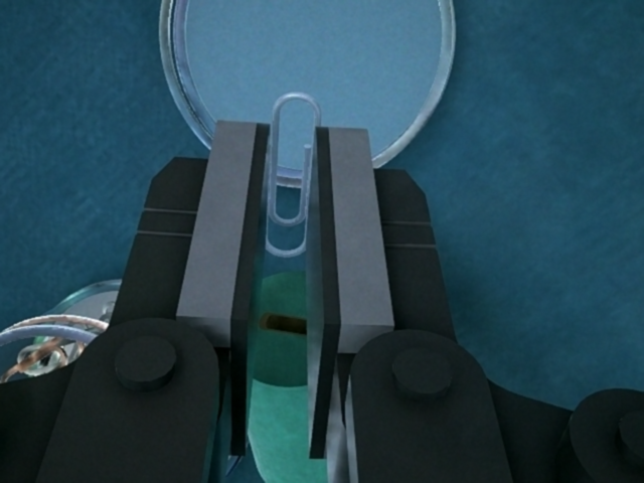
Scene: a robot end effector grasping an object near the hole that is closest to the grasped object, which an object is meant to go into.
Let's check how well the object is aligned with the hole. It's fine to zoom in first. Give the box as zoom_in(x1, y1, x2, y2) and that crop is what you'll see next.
zoom_in(150, 50, 470, 370)
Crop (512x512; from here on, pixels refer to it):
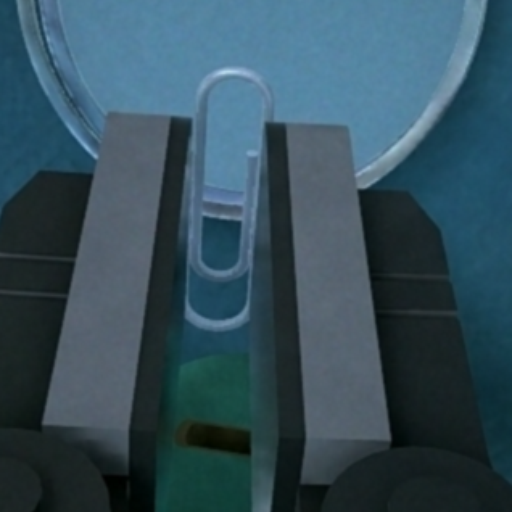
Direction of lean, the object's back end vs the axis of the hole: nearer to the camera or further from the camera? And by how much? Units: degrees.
further, 5 degrees
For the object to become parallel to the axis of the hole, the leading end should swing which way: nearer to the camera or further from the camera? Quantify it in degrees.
further, 5 degrees
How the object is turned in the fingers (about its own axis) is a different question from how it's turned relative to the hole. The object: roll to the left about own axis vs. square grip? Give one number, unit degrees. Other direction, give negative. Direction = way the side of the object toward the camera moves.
+1
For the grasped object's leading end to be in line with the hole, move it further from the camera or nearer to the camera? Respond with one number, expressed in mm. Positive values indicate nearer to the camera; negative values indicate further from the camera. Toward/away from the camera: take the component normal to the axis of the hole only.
+4
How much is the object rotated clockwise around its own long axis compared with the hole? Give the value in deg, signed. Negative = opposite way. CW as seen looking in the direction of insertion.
-13
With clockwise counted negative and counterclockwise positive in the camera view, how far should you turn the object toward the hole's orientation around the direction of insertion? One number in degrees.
-13°
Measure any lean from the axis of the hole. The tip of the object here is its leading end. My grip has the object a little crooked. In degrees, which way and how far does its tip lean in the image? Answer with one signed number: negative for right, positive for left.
9°
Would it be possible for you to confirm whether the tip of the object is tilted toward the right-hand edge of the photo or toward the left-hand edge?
It is tilted toward the left-hand edge.
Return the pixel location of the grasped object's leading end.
[215, 329]
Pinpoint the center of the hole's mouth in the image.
[230, 440]
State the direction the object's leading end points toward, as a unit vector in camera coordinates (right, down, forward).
[-0.07, 0.75, 0.65]
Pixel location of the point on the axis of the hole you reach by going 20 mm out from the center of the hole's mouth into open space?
[209, 302]
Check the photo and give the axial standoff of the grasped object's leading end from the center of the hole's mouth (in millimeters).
12 mm
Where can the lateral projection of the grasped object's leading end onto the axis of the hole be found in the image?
[219, 363]
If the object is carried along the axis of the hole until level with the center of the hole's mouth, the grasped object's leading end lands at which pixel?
[227, 407]
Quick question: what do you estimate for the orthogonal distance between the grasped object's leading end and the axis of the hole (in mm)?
4 mm
